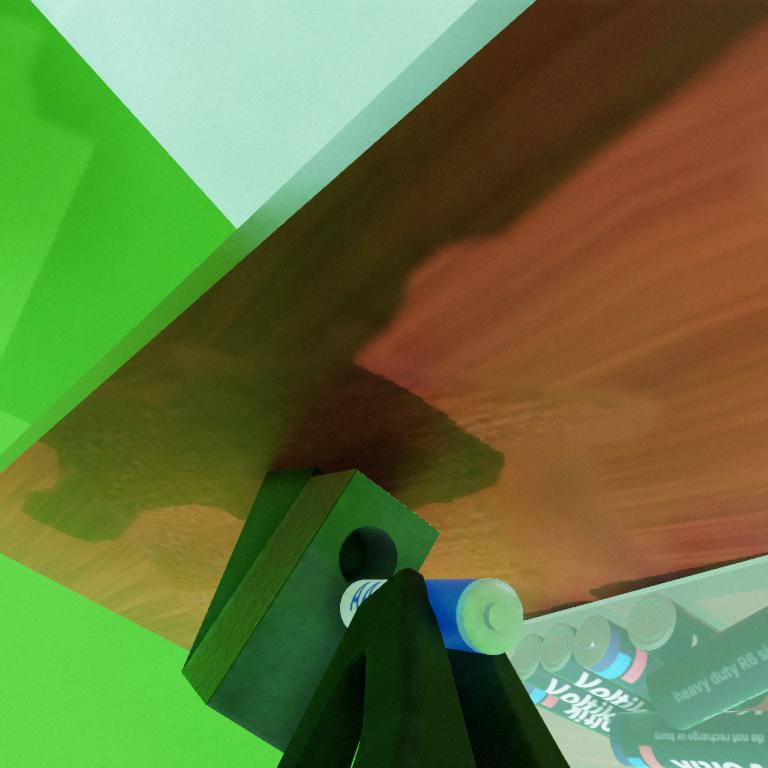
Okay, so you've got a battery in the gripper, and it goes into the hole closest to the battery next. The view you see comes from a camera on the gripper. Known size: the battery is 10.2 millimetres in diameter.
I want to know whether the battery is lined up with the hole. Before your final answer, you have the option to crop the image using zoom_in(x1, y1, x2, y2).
zoom_in(280, 450, 540, 710)
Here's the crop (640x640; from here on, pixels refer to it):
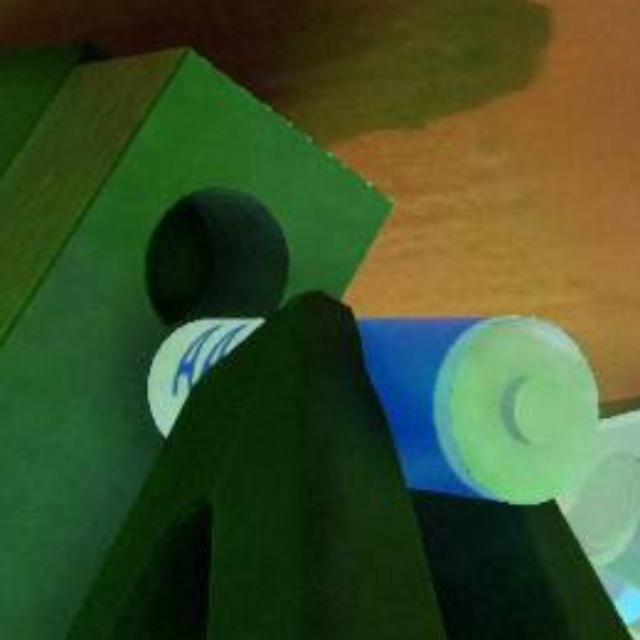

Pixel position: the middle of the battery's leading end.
(205, 387)

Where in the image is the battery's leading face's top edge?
(216, 320)

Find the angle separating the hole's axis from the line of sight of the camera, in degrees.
23°

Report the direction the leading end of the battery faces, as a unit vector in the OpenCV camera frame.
[-0.44, 0.24, 0.86]

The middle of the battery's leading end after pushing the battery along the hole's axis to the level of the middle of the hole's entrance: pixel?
(191, 382)

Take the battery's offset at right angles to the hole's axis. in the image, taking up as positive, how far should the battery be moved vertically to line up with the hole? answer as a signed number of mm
+9.3 mm

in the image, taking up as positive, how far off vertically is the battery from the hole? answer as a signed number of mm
-9.3 mm

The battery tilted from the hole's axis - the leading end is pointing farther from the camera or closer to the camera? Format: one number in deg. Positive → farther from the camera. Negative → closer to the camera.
-2

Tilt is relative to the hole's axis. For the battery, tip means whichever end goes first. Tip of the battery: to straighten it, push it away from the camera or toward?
Away

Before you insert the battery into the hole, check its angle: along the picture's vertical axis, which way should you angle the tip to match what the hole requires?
Up

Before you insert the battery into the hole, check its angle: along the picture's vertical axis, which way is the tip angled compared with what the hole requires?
Down

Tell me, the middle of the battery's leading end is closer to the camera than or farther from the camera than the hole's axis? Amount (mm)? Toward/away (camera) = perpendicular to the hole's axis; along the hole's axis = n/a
closer, 0.3 mm

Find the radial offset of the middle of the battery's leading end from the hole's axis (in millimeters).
9.3 mm
